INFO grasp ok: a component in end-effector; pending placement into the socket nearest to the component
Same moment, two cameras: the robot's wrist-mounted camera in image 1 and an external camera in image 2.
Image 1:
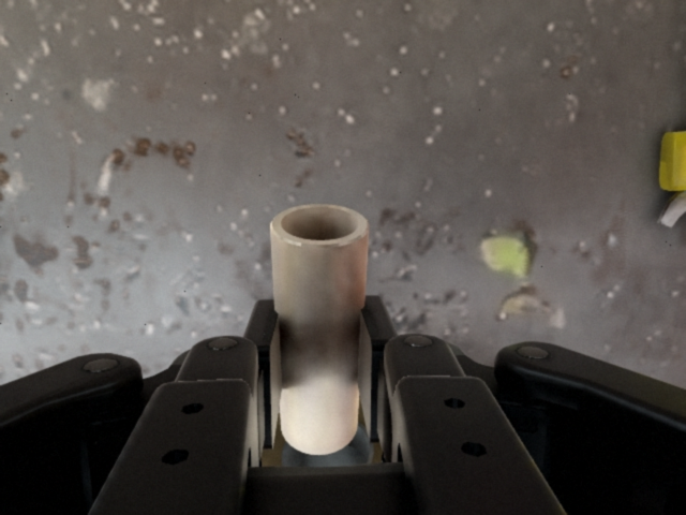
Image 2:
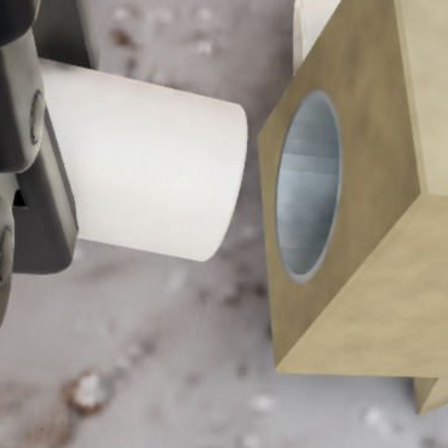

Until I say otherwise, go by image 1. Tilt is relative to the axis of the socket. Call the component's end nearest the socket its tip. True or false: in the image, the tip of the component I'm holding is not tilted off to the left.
False
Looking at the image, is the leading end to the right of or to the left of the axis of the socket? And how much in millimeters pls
0.9 mm left
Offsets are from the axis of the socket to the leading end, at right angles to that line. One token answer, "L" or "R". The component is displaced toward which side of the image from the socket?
L
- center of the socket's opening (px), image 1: [327, 450]
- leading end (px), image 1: [319, 423]
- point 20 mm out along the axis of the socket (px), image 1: [318, 404]
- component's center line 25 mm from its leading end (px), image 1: [319, 357]
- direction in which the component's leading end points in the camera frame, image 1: [-0.03, 0.87, 0.49]
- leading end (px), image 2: [223, 182]
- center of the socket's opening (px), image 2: [306, 185]
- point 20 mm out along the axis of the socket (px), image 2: [167, 172]
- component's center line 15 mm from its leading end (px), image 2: [114, 159]
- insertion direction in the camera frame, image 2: [0.89, 0.11, 0.45]
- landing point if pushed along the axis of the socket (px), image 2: [307, 190]
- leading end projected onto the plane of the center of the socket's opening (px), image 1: [324, 451]
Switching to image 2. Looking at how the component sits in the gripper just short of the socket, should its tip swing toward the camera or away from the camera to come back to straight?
Its tip should swing 4° away from the camera.
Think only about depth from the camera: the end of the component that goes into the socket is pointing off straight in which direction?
Toward the camera
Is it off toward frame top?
No
